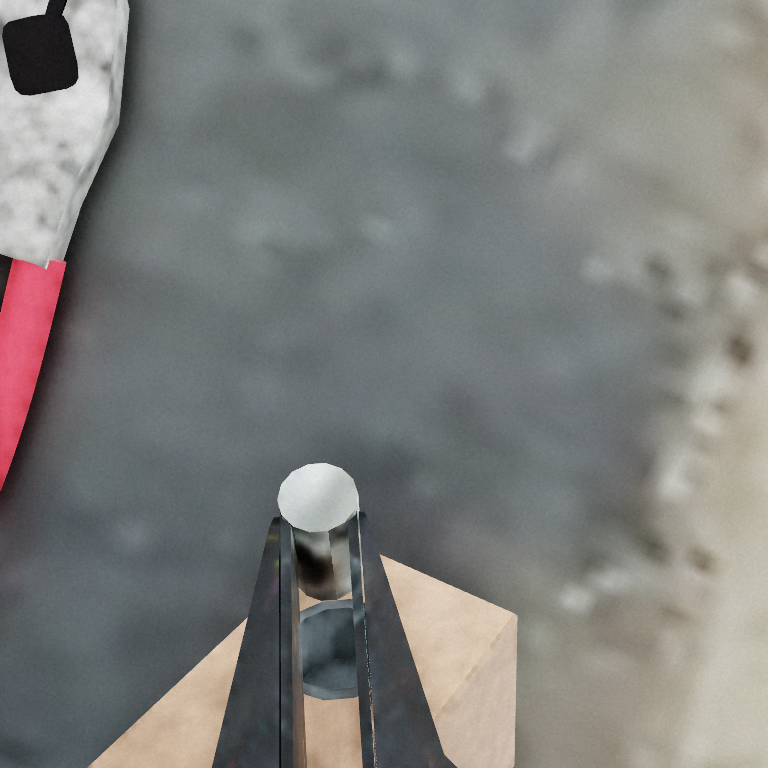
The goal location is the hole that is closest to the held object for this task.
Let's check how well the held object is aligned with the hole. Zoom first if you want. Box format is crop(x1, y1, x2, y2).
crop(120, 328, 560, 768)
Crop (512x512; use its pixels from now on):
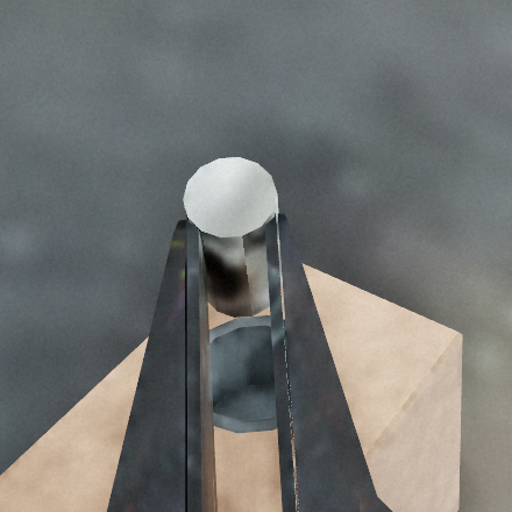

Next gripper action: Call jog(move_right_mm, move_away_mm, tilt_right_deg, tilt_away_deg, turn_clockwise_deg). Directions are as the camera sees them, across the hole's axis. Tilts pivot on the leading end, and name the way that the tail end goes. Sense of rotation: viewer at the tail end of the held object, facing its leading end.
jog(0.0, 2.2, 0, 20, 0)

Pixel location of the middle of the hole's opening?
(253, 370)

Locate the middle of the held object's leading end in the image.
(242, 279)

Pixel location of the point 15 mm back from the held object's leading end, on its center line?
(232, 210)

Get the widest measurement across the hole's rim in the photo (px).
123 px

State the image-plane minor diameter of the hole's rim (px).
93 px

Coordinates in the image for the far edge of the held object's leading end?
(237, 243)

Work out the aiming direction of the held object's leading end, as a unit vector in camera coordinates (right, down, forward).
[0.02, 0.62, 0.79]

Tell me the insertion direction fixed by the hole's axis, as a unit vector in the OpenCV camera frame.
[0.06, 0.85, 0.53]

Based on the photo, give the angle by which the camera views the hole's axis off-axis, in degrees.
43°

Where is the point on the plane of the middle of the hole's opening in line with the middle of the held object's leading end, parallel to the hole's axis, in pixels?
(255, 385)
